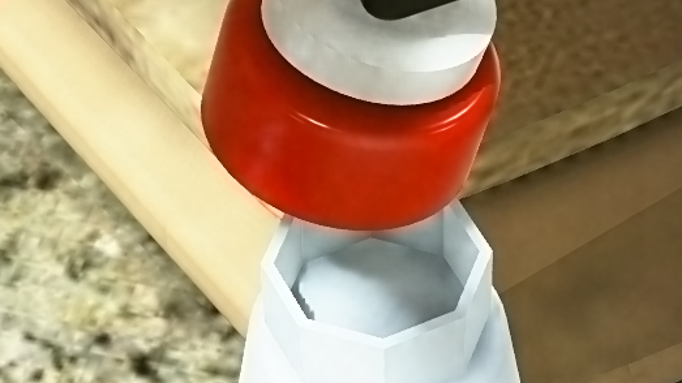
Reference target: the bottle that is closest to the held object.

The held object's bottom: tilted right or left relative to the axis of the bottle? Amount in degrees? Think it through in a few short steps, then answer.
Bottom at (336, 128)
10 mm back along its center line: (356, 68)
If it were straight, that would be at (335, 72)
The difference has a component of 21.3 px right
At about 8.62 px/mm, that's 21.3 / 8.62 = 2.5 mm
Its top leans asin(2.5 / 10) = 14° that way, so its bottom points left
So: Left, 14 deg
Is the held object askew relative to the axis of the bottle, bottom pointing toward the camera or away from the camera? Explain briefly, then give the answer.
Bottom at (336, 128)
10 mm back along its center line: (356, 68)
If it were straight, that would be at (335, 72)
The difference has a component of 4.7 px away from the camera
At about 6.4 px/mm, that's 4.7 / 6.4 = 0.7 mm
Its top leans asin(0.7 / 10) = 4° that way, so its bottom points toward the camera
So: Toward
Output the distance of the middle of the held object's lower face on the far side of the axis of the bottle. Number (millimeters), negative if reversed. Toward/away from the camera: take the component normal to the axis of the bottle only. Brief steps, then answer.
Bottom at (336, 128), bottle at (376, 257)
Gap along the axis ≈ 13.3 mm
Pushed straight on, it lands at (338, 200)
Its miss has a component of 57.7 px away from the camera
Scale that way ≈ 6.4 px/mm
Offset = 57.7 / 6.4 = 9.0 mm
So: 9.0
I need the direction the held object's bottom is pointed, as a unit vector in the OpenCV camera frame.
[-0.17, 0.66, 0.74]
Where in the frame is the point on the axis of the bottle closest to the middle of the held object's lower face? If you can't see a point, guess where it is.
(374, 185)
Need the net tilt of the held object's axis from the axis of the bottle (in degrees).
15 deg
